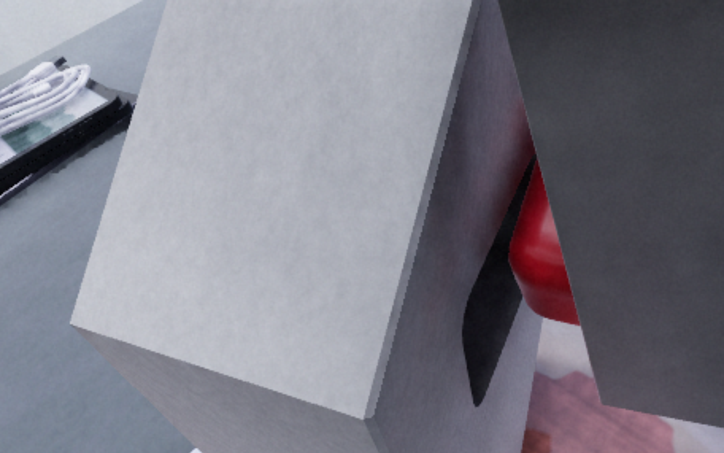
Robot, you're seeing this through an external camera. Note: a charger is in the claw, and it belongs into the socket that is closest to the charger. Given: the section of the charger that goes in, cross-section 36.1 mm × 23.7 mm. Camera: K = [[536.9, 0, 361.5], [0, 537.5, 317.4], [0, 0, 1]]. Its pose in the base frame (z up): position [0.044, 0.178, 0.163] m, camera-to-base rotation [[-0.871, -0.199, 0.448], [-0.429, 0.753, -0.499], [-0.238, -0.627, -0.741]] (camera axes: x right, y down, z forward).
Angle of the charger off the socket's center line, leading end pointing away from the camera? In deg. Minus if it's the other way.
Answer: 1.3
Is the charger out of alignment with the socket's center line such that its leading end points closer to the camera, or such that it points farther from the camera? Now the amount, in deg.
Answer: 1.3 deg farther
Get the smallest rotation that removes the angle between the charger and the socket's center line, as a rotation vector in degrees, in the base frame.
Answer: [0, 0, 2]
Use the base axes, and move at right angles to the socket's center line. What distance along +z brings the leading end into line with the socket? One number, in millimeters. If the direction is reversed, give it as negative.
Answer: -13
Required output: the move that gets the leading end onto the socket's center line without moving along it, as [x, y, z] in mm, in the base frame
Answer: [0.0, 7.7, -13.3]
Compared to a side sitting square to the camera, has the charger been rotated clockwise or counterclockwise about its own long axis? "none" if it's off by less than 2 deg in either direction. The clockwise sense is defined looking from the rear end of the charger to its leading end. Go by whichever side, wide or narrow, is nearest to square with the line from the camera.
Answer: clockwise
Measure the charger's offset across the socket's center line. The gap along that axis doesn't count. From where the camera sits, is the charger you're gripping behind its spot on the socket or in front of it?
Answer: In front
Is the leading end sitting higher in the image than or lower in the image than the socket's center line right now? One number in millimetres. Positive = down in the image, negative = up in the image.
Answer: -15
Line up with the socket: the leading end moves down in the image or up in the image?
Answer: down
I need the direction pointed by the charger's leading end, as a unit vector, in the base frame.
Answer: [1.00, -0.03, 0.00]
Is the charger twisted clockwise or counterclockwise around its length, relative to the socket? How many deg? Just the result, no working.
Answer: 22.3 deg counterclockwise
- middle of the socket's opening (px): (507, 280)
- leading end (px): (542, 185)
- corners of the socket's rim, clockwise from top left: (539, 139), (538, 256), (475, 421), (458, 318)
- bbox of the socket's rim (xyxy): [458, 139, 539, 421]
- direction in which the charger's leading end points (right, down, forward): [-0.86, -0.22, 0.46]
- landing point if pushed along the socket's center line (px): (519, 183)
